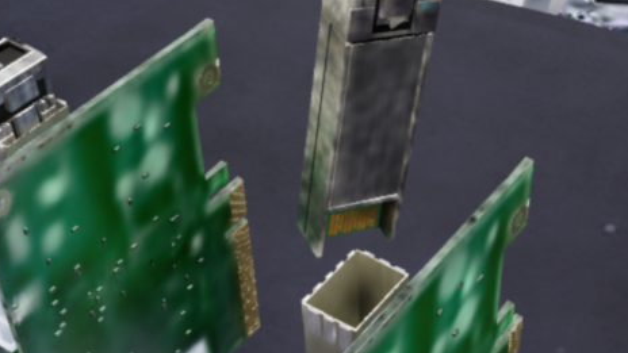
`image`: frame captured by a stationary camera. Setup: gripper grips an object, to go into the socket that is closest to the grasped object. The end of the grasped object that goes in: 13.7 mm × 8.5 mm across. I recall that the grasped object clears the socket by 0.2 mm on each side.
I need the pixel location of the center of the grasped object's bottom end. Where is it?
(345, 236)
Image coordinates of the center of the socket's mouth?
(356, 288)
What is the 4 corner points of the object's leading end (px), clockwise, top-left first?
(294, 227), (372, 211), (394, 245), (315, 262)
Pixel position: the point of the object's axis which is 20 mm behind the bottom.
(360, 136)
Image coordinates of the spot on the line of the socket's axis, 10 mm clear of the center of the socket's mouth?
(354, 243)
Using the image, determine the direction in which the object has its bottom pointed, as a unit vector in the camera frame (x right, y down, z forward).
[-0.18, 0.73, 0.66]
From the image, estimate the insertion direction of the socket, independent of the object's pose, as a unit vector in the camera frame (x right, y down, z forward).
[-0.04, 0.70, 0.71]
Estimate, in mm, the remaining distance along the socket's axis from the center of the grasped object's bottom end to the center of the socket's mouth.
4.8 mm
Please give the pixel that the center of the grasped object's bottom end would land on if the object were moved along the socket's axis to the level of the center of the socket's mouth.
(345, 257)
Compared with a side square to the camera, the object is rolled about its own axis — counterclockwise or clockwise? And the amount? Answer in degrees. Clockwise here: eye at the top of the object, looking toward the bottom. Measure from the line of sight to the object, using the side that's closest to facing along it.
30° counterclockwise
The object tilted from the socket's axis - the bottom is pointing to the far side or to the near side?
near side
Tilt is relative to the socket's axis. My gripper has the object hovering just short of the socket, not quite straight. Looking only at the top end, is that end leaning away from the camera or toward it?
Away from the camera.
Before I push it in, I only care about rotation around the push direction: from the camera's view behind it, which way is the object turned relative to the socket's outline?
Clockwise
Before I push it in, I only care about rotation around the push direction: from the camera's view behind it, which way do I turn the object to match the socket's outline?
Counterclockwise
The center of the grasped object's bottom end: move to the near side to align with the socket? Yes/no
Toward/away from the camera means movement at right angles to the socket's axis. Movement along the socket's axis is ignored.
yes
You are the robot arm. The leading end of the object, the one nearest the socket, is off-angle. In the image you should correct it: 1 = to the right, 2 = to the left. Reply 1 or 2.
1
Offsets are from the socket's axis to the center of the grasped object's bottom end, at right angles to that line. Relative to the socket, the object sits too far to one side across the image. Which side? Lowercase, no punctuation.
left
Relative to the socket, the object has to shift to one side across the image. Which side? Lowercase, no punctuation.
right
